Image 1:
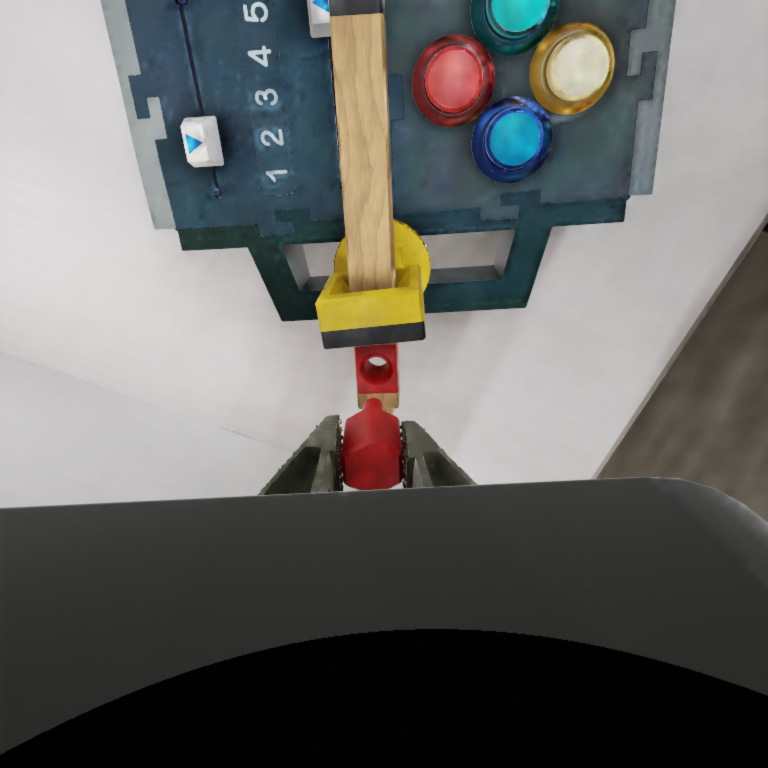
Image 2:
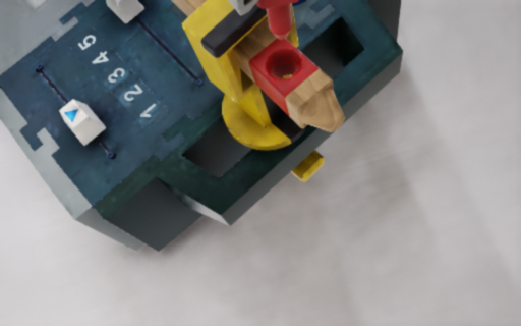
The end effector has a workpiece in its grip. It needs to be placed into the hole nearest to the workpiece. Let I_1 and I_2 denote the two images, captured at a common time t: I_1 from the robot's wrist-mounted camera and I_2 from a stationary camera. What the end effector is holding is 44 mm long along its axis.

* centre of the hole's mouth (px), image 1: [376, 369]
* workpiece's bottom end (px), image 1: [373, 400]
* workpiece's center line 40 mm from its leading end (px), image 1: [372, 462]
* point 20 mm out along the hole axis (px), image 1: [372, 392]
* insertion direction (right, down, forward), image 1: [0.05, -0.42, 0.90]
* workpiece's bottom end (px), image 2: [282, 35]
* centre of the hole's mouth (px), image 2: [283, 64]
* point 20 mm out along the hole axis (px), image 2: [275, 29]
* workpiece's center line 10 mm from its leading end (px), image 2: [279, 14]
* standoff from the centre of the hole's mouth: 1.99 cm
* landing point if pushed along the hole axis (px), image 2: [289, 70]
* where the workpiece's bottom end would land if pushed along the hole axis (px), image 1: [376, 377]
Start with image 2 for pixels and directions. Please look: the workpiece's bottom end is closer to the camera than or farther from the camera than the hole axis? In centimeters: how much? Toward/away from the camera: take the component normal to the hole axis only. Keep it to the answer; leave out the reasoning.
closer, 0.27 cm
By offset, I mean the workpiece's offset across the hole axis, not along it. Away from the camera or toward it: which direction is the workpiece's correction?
Away from the camera.
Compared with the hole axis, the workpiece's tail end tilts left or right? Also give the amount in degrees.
right, 2.8°
